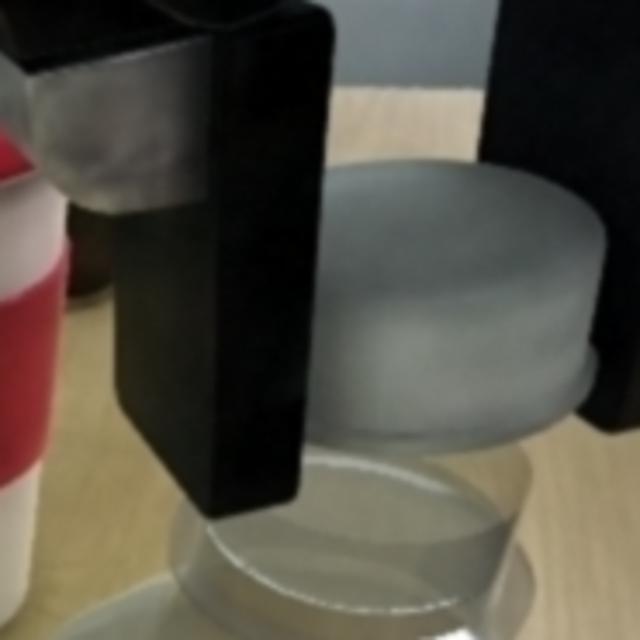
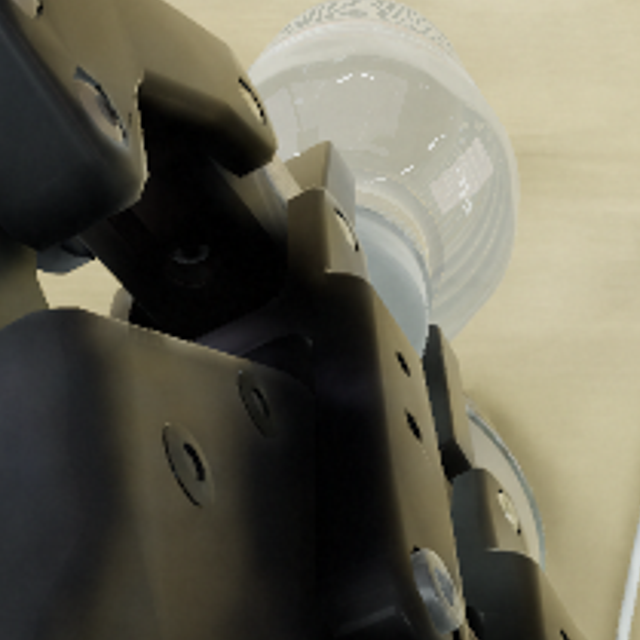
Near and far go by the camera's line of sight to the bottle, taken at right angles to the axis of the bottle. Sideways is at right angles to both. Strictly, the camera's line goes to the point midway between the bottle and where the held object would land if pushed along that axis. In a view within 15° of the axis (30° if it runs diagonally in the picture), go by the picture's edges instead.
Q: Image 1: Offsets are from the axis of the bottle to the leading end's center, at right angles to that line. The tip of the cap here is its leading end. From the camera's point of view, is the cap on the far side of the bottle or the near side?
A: The far side
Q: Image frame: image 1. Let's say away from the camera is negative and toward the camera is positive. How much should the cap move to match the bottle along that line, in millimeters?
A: +2.2 mm
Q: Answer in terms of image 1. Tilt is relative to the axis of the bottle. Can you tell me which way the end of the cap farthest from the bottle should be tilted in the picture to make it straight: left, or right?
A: Right
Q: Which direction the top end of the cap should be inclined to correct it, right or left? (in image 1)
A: It should be inclined to the right.
